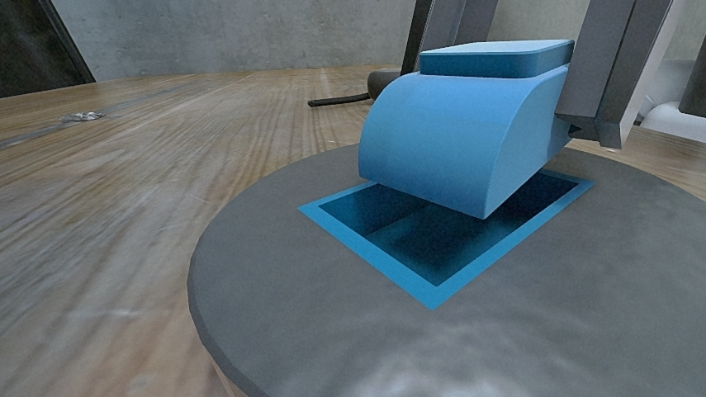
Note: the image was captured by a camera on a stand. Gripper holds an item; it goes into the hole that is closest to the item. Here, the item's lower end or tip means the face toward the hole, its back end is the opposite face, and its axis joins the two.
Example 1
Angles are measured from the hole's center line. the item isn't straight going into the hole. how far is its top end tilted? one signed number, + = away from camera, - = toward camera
-2.9°
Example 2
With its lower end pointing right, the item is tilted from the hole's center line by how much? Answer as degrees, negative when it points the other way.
1.9
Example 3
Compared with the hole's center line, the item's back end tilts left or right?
left
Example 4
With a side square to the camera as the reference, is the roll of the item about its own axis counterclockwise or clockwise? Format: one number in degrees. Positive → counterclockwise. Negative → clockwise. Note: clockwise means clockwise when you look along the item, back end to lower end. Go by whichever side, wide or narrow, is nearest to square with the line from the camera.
-29.2
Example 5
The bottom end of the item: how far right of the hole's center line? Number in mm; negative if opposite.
4.1
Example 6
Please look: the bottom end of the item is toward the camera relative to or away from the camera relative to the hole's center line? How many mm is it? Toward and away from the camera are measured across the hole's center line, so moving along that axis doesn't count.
away, 6.6 mm
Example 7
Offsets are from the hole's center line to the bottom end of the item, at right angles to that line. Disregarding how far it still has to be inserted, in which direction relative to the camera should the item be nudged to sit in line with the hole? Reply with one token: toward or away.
toward
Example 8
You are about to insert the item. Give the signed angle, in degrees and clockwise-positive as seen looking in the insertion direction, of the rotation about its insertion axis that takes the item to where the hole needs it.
+6.4°
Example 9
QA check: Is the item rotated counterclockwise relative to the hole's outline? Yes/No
Yes
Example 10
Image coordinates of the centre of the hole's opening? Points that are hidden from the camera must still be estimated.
[453, 194]
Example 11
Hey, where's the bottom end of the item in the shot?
[473, 156]
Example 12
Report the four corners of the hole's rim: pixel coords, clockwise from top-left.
[317, 206], [461, 152], [579, 183], [436, 287]
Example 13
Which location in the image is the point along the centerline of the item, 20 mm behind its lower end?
[477, 68]
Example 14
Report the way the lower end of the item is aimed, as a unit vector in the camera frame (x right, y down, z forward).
[0.07, 0.86, 0.51]
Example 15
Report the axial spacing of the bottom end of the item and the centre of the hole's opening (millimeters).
7.4 mm
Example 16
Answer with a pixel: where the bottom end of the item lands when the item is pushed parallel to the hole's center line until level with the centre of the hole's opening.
[471, 184]
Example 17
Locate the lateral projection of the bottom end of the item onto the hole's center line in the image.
[455, 165]
